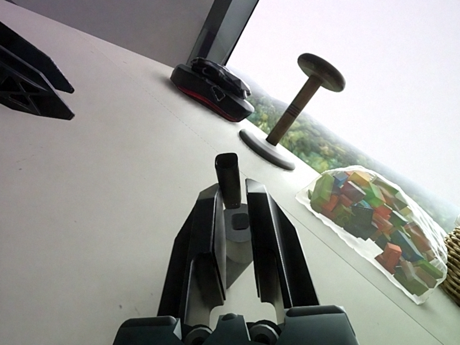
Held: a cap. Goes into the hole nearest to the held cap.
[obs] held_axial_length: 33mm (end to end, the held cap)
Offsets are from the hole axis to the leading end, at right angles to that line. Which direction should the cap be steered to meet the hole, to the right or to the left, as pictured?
It should be steered to the right.
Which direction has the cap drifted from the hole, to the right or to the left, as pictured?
It has drifted to the left.
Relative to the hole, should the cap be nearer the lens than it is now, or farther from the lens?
Nearer
